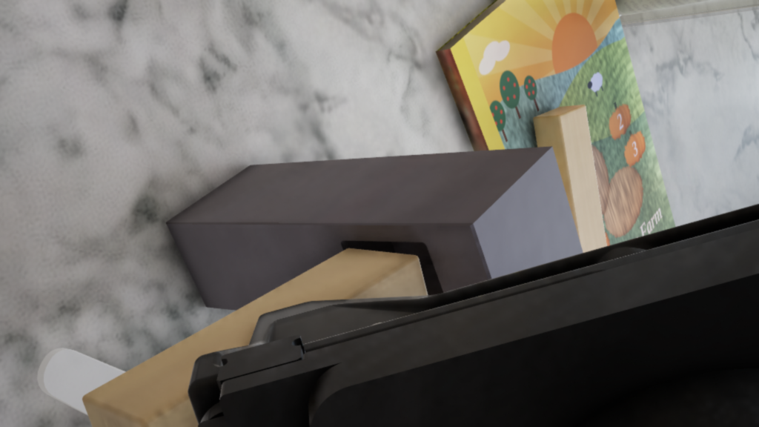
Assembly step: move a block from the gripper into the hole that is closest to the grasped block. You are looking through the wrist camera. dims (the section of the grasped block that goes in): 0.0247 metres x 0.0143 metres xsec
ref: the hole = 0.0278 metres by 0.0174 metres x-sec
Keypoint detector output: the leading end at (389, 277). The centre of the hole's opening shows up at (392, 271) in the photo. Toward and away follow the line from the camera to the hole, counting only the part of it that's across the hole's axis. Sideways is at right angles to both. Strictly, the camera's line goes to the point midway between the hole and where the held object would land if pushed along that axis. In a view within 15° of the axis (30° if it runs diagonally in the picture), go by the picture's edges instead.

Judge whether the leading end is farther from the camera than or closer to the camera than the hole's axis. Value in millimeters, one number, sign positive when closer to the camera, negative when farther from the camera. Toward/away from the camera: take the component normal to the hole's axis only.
2
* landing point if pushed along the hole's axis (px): (397, 269)
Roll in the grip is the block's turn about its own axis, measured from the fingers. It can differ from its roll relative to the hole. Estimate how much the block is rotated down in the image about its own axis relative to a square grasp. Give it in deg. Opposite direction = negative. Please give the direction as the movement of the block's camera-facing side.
0
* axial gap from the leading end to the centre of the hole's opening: 3 mm
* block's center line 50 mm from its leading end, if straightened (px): (249, 408)
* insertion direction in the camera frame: [0.58, -0.49, 0.65]
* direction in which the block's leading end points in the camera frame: [0.68, -0.37, 0.63]
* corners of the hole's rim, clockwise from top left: (339, 240), (425, 242), (447, 304), (362, 298)
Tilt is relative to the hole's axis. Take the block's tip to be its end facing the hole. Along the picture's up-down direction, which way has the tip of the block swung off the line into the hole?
Downward
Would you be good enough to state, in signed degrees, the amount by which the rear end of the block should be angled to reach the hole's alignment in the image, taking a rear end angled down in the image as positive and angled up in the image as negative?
+9°
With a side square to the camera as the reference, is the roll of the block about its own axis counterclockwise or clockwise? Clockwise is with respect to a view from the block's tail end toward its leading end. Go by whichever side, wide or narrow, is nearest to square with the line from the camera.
clockwise
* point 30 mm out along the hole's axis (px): (315, 343)
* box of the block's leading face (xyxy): [347, 246, 433, 309]
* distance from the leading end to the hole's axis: 2 mm
